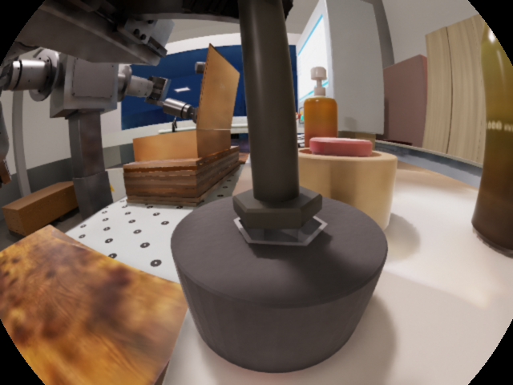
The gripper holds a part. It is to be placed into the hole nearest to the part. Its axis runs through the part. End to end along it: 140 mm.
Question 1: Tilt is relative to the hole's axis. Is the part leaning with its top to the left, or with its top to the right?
Top to the left
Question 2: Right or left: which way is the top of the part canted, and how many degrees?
Left, 3 degrees
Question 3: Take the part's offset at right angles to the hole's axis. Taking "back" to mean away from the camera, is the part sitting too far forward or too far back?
too far forward
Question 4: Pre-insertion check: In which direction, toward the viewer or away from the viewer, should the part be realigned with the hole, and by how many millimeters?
Away from the viewer, 4.8 mm
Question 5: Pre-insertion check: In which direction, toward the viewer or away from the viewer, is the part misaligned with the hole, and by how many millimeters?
Toward the viewer, 4.8 mm
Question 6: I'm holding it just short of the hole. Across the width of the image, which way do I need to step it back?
To the right.
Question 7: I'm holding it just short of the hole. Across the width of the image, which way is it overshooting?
To the left.
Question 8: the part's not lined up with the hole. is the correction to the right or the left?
to the right
